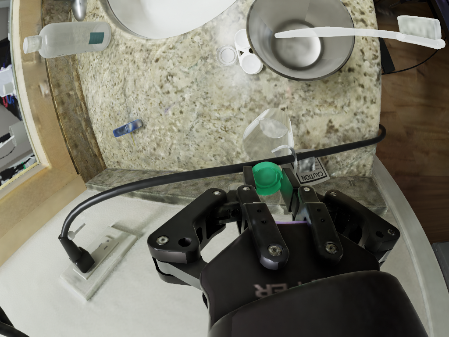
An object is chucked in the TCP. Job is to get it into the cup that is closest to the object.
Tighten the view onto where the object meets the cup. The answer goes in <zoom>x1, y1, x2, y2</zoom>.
<zoom>200, 90, 330, 220</zoom>
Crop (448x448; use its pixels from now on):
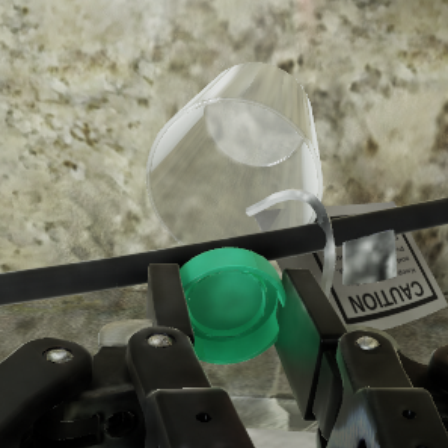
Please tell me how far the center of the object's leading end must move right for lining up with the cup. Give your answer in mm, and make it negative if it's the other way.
-7
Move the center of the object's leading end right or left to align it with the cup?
left
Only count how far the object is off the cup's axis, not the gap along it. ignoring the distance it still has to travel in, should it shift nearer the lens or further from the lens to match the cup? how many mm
nearer the lens, 15 mm
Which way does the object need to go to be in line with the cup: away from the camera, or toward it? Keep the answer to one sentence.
It needs to go toward the camera.
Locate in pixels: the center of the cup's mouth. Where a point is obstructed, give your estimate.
(232, 185)
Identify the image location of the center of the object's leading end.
(224, 296)
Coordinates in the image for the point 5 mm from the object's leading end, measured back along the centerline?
(227, 307)
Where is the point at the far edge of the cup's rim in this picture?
(210, 257)
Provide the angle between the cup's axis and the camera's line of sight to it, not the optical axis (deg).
22
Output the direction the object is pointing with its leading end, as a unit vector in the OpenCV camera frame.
[0.05, -0.54, 0.84]
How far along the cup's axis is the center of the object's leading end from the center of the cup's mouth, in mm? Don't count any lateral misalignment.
35 mm
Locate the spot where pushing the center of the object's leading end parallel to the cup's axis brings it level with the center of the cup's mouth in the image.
(241, 237)
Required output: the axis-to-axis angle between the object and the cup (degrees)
16
